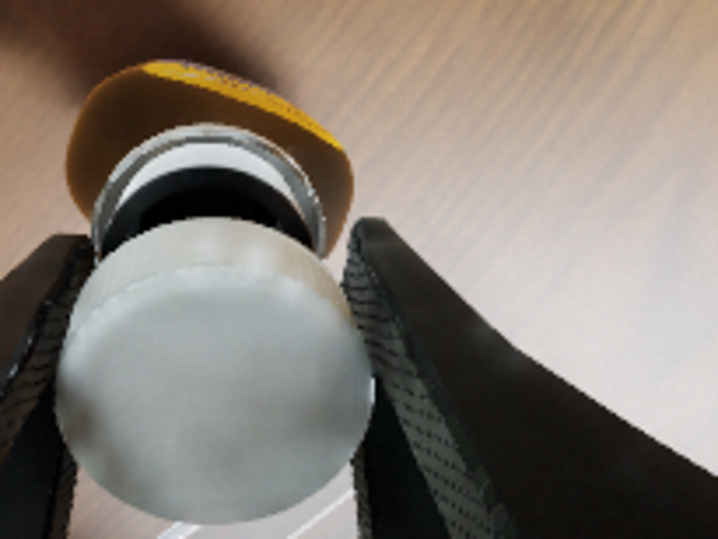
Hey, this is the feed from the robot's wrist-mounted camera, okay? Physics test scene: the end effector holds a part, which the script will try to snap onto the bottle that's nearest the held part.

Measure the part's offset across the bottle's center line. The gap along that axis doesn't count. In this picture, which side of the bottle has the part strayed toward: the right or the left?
It has strayed toward the right.
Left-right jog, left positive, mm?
0.7 mm
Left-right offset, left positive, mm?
-0.7 mm
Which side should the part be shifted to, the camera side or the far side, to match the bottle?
The camera side, 7.2 mm.
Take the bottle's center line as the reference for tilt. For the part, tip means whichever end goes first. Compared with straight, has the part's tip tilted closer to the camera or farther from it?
Closer to the camera.
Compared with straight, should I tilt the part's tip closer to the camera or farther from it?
Farther from the camera.
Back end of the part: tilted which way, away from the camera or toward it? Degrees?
Away from the camera, 4°
